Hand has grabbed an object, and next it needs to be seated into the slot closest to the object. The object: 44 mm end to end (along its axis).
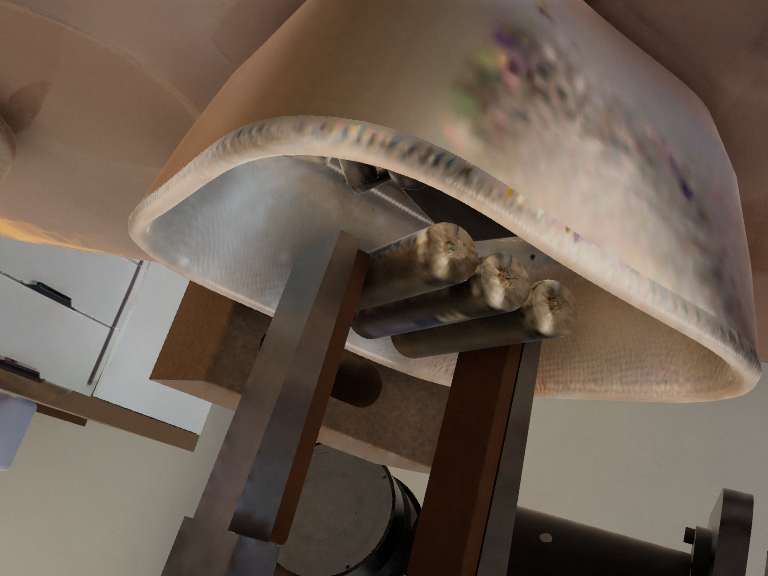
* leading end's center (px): (367, 316)
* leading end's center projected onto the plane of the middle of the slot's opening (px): (315, 323)
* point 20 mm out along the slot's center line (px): (368, 367)
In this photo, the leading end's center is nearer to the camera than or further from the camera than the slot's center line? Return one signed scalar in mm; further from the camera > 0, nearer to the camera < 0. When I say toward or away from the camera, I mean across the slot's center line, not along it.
-1.3
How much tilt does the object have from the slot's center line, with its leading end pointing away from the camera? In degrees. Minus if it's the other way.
1
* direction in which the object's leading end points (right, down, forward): [-0.51, 0.16, 0.84]
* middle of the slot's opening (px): (323, 368)
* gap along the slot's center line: 23.1 mm
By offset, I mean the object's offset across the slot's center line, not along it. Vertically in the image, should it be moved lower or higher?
Lower
